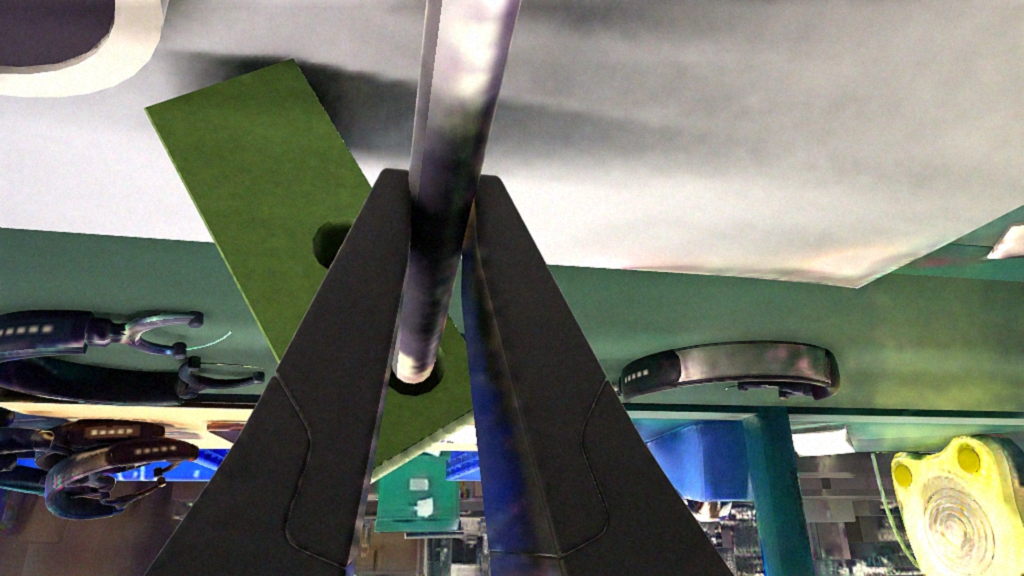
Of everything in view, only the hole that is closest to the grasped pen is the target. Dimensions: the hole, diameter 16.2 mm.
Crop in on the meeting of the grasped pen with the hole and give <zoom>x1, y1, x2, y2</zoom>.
<zoom>310, 270, 510, 470</zoom>
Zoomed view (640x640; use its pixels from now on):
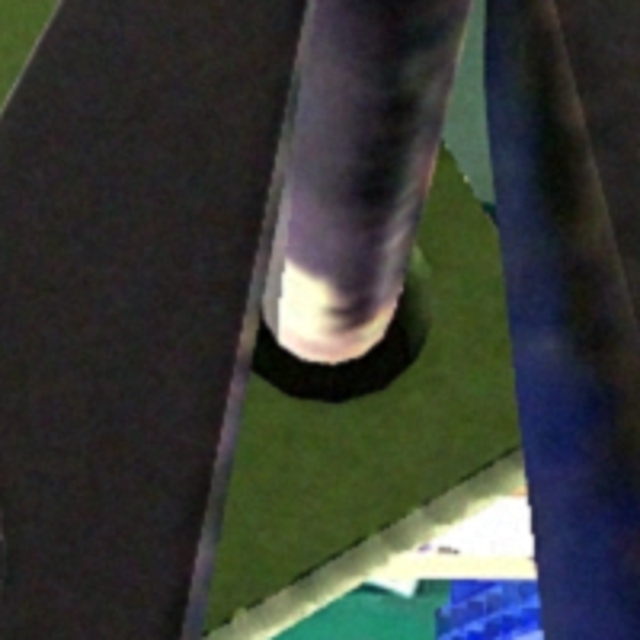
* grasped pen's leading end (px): (327,306)
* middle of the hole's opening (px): (331,300)
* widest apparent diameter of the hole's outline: 211 px
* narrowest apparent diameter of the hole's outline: 198 px
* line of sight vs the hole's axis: 15 degrees
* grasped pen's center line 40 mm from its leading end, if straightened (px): (362,128)
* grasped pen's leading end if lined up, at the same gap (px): (337,273)
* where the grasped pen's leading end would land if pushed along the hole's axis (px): (322,332)
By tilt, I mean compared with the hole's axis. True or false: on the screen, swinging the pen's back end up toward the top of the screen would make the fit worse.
True
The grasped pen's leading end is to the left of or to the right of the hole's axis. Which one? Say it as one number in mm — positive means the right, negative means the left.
-0.5
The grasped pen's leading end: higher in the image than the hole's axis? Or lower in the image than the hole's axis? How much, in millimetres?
lower, 2.5 mm
